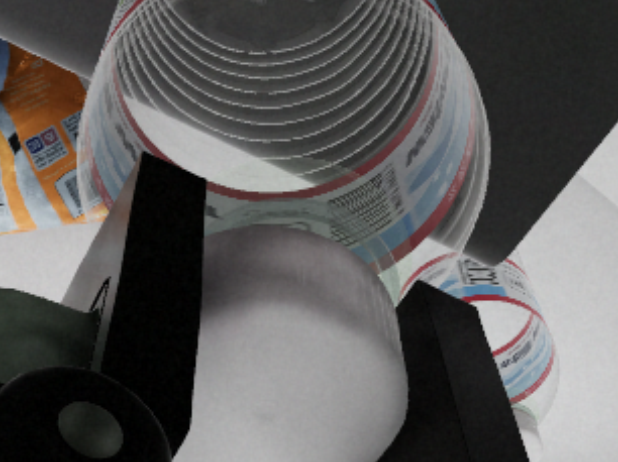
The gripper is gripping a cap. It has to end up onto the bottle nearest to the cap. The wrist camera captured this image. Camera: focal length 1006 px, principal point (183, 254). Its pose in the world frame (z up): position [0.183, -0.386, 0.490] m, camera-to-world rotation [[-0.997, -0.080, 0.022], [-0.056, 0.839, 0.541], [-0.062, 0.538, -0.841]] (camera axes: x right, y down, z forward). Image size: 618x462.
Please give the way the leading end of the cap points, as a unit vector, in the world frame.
[0.01, 0.00, -1.00]

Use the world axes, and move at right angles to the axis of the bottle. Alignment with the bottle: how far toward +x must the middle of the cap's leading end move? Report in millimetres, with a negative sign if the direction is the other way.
-3.8

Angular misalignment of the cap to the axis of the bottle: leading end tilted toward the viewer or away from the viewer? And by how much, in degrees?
0°

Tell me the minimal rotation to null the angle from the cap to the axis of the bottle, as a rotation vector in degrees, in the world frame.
[0, 0, 0]

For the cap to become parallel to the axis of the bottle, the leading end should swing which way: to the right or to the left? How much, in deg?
0°

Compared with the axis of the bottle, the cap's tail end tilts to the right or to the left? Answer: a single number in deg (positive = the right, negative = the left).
0

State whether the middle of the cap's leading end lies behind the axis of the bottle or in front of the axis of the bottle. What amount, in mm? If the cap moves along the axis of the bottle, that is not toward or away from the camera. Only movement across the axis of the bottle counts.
In front, 9.4 mm

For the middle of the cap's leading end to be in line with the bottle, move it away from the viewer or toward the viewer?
Away

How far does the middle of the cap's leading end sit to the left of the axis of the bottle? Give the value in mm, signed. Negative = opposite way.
2.7

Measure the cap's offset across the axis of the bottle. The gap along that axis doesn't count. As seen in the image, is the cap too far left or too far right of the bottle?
Too far left

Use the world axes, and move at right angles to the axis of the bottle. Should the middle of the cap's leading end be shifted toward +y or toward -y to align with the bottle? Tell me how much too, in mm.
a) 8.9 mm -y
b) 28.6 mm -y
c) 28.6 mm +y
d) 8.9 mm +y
d

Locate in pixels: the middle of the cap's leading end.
(263, 339)

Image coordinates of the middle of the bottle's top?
(286, 301)

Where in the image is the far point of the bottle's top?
(287, 389)

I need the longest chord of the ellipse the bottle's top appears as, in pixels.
229 px

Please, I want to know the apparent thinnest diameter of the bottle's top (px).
183 px

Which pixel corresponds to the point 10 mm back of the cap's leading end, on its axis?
(264, 404)

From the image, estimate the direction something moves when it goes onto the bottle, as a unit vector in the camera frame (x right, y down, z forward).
[0.06, -0.54, 0.84]

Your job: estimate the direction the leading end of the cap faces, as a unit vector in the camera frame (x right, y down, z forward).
[0.05, -0.54, 0.84]

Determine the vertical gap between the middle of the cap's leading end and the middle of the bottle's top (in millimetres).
19.9 mm

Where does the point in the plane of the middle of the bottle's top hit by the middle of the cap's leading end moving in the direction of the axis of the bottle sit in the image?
(262, 237)

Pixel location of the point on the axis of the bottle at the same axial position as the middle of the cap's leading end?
(290, 408)
